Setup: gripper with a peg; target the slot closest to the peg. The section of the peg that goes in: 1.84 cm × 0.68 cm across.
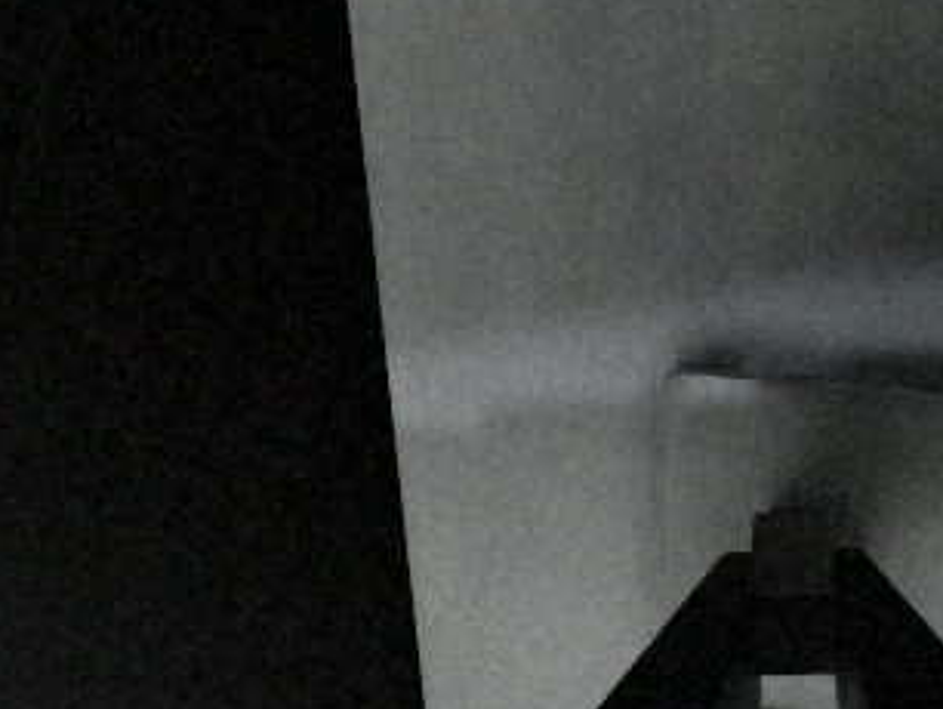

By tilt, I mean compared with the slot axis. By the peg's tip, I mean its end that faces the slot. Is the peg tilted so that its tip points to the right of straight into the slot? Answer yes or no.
no

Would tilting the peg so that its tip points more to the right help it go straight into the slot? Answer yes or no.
yes

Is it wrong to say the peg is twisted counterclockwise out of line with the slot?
No

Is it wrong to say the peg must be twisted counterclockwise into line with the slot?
Yes

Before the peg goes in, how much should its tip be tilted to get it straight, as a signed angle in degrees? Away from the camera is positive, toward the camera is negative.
-5.9°

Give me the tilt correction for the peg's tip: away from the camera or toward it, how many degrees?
Toward the camera, 5.9°

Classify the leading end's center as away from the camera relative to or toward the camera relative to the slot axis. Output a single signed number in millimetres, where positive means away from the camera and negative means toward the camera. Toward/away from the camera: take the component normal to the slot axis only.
2.6

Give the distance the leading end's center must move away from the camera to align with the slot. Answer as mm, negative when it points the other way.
-2.6
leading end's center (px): [795, 564]
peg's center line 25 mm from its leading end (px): [793, 633]
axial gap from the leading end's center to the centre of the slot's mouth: 1.2 mm
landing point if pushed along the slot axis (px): [796, 561]
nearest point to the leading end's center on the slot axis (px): [819, 552]
